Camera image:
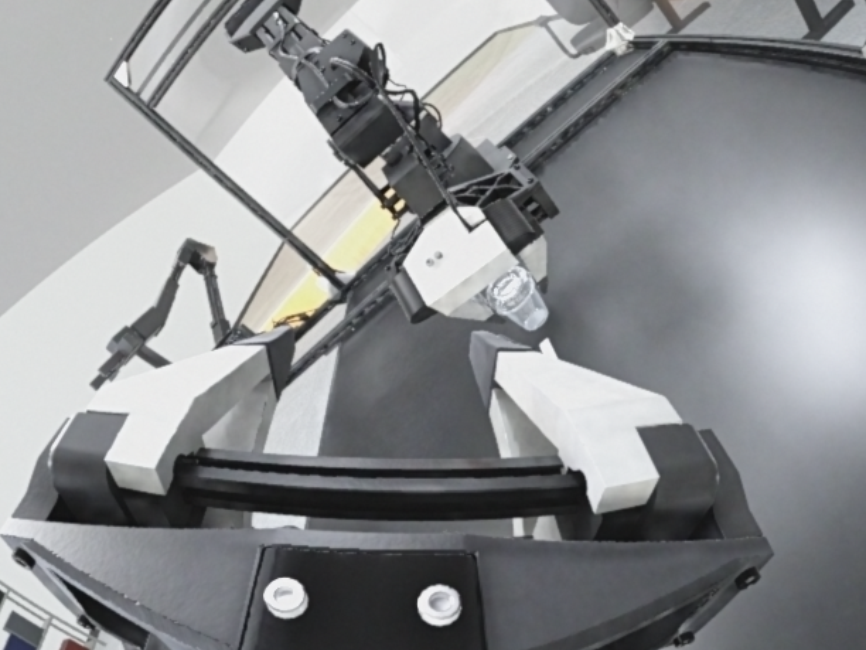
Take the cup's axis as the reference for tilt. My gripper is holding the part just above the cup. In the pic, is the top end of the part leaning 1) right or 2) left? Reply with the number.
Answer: 1

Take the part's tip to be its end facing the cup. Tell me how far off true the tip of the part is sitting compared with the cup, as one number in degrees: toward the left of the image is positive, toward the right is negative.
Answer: 3°

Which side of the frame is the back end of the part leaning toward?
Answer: Right

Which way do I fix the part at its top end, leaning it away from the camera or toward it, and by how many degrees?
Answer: Away from the camera, 6°
